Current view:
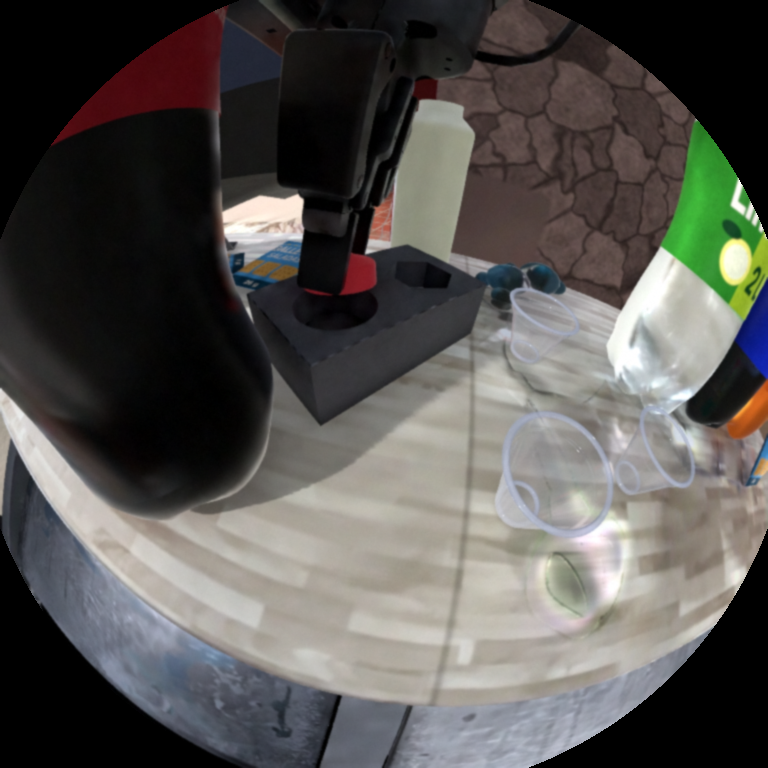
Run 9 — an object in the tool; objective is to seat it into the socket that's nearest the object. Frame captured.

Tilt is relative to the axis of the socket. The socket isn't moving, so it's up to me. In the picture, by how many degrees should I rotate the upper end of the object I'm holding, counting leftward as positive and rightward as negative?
-1.8°

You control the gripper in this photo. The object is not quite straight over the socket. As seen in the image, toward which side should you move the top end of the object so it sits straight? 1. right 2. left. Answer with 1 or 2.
1

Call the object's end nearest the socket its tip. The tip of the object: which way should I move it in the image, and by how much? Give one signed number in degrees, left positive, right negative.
1.8°

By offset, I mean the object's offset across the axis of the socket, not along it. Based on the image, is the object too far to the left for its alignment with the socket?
No

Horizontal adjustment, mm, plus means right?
-2.7 mm

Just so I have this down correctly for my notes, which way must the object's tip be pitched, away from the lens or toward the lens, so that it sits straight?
Away

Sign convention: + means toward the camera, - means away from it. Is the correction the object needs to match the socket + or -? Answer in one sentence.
The correction is +.
